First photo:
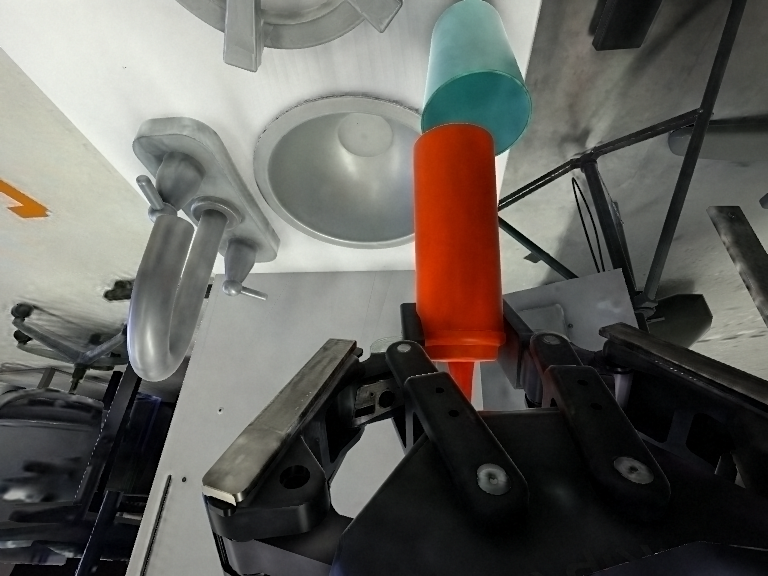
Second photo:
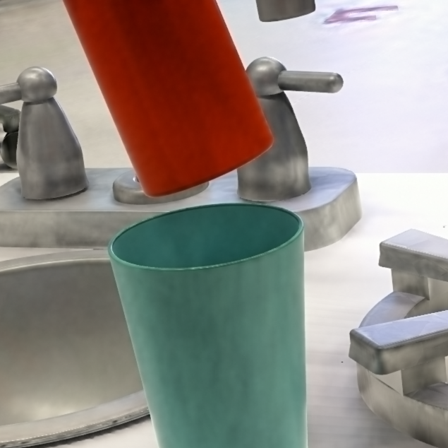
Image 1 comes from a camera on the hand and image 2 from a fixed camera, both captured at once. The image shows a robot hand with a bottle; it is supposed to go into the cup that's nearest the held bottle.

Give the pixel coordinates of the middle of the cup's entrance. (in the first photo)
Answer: [474, 122]
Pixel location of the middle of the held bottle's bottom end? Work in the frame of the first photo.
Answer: [452, 146]
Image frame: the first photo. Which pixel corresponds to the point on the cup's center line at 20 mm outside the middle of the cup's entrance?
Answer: [478, 153]
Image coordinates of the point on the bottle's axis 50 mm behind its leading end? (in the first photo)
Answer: [456, 255]
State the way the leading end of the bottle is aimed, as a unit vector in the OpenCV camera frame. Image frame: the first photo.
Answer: [0.00, -0.98, 0.21]
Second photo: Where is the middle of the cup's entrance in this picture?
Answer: [204, 234]
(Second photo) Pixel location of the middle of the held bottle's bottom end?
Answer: [210, 170]
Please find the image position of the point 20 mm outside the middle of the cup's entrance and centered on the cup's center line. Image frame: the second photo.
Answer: [194, 156]
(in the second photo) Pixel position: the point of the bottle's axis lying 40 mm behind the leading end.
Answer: [147, 20]
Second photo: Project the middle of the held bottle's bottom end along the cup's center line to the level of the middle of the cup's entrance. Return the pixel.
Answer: [217, 220]
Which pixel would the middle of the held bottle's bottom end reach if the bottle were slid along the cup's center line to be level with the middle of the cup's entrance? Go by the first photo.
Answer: [451, 125]
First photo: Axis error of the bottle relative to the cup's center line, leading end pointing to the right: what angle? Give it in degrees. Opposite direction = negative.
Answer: 2
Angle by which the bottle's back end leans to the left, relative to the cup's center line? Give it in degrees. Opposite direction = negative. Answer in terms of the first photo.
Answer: 2
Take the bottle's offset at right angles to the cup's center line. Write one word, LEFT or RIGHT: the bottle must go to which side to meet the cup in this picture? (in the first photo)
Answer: RIGHT
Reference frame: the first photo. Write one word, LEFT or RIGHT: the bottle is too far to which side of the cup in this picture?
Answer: LEFT
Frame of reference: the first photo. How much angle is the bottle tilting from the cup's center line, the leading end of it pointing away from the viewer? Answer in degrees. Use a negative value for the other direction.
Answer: -17
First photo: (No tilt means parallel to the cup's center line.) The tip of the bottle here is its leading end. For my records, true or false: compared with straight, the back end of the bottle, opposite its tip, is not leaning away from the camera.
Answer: False
